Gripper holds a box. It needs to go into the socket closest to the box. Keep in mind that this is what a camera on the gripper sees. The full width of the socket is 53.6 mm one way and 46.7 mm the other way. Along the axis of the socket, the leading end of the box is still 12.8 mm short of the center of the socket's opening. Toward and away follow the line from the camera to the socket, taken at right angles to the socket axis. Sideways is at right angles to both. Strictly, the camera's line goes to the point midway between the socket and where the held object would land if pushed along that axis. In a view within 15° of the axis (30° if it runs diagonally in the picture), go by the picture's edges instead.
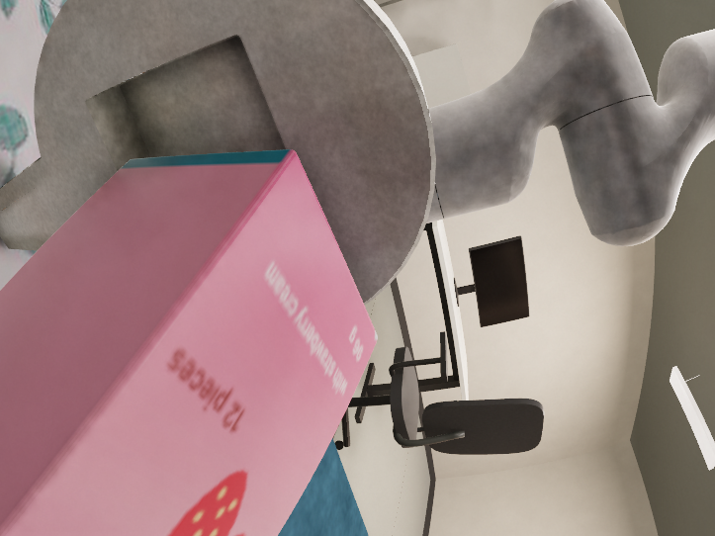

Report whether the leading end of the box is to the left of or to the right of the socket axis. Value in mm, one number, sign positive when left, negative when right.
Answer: -20.7
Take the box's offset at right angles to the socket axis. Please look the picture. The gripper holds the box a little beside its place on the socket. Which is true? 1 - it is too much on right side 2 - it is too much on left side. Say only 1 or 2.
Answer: 1
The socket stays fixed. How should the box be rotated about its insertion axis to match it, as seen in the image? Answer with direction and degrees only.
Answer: counterclockwise 2 degrees
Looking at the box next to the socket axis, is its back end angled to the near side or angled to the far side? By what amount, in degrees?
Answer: 20 degrees to the far side
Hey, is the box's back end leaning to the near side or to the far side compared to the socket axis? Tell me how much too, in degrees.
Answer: 20 degrees to the far side
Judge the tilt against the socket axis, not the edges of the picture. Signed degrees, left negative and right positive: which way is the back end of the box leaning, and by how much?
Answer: -2°
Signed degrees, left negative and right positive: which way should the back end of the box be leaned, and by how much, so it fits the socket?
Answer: +2°
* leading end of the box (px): (254, 249)
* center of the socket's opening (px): (197, 172)
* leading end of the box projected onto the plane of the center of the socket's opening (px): (271, 218)
